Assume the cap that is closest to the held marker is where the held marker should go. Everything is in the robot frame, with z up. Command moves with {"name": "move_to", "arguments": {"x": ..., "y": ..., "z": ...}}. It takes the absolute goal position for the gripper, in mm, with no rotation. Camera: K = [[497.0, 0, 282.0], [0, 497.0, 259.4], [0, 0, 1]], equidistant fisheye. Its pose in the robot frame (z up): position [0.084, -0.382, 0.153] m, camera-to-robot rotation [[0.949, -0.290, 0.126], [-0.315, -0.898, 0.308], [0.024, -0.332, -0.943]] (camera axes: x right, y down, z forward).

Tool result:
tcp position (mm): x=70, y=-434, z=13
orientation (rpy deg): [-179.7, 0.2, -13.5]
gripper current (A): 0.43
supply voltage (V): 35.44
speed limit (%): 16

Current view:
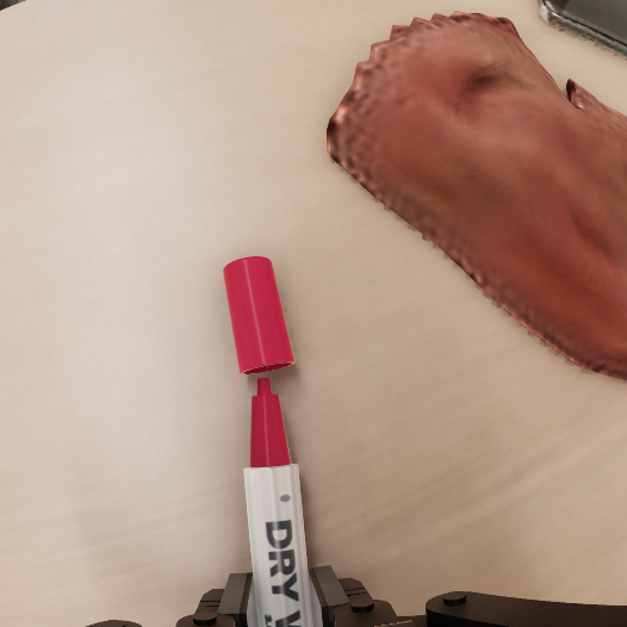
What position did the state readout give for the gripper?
x=70, y=-434, z=13
